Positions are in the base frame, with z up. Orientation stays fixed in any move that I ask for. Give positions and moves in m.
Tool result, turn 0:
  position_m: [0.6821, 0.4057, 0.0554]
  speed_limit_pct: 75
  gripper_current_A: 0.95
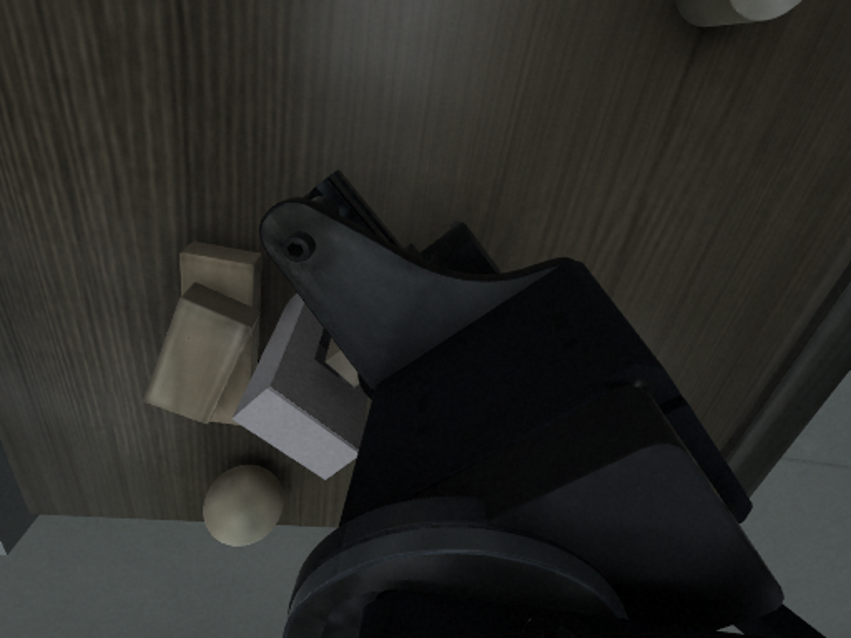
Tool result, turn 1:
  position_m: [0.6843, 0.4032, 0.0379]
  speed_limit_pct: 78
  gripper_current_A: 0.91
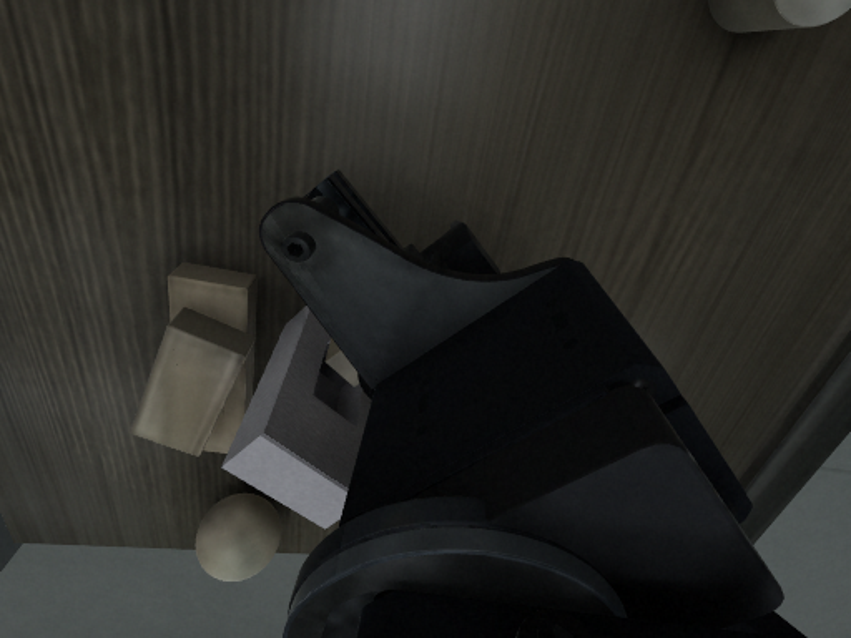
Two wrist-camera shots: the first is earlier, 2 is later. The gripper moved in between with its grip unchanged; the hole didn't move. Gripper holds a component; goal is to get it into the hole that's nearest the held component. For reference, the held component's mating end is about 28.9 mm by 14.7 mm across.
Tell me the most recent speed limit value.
78%
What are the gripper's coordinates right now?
[0.6843, 0.4032, 0.0379]
